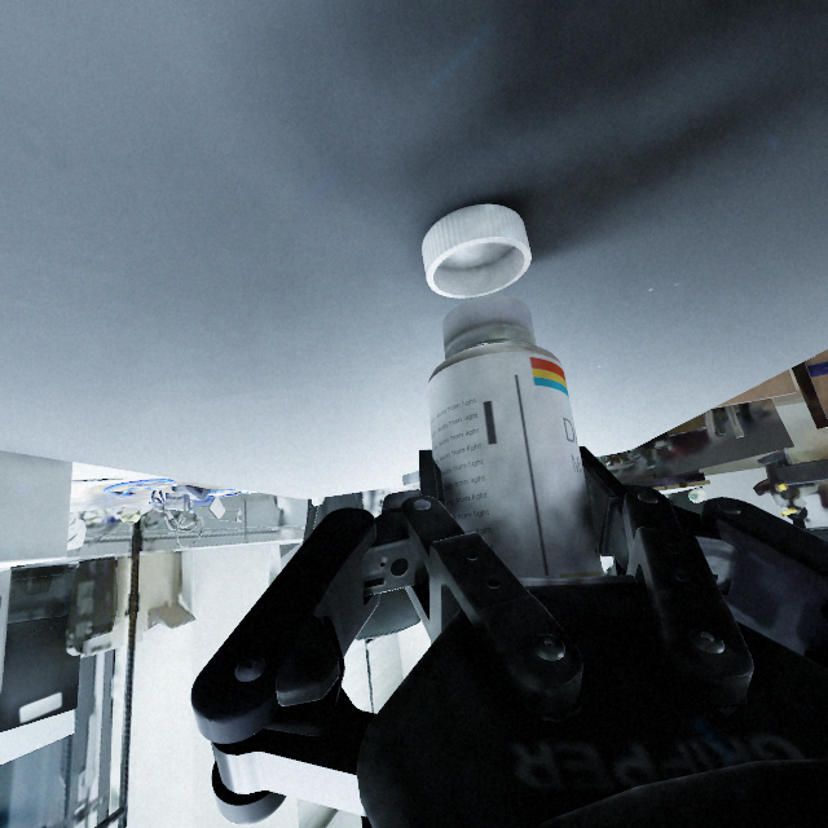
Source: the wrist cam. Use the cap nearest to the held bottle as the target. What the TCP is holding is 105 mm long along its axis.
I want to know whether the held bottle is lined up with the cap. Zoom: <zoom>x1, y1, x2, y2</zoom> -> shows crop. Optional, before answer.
<zoom>200, 160, 680, 640</zoom>
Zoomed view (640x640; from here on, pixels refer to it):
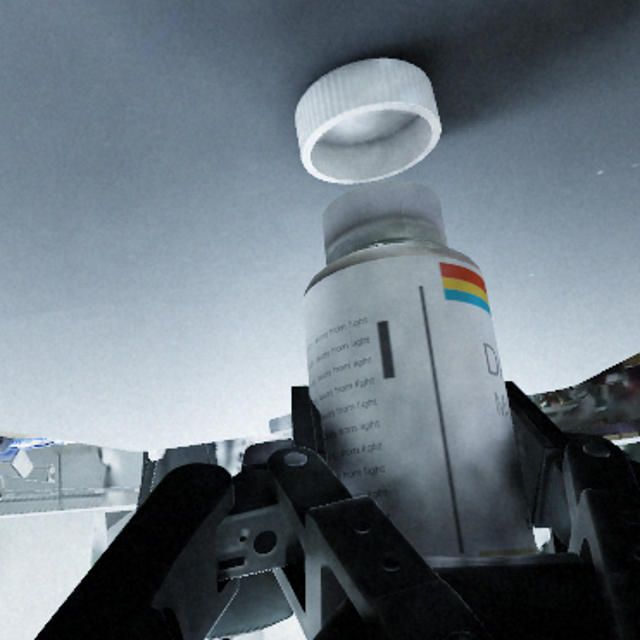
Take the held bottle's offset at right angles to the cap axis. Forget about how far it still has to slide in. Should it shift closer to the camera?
Yes
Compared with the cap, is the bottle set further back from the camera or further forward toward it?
Further back
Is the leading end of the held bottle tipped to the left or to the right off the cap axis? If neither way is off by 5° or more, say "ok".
ok
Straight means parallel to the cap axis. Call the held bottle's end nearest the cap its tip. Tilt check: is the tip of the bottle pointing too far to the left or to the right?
right
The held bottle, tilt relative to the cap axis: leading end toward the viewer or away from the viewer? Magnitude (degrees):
6° away
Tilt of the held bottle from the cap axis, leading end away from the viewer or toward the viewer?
away
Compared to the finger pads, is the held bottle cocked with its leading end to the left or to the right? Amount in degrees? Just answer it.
2° left
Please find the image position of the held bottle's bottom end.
(380, 215)
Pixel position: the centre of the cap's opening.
(370, 148)
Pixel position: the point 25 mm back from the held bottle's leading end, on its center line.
(390, 292)
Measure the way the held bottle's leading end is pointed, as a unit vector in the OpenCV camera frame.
[-0.06, -0.93, 0.35]
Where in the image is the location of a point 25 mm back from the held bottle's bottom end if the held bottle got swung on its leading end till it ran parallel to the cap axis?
(395, 294)
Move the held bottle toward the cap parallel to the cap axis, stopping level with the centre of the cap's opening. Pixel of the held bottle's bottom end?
(371, 168)
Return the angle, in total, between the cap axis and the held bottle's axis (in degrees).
7
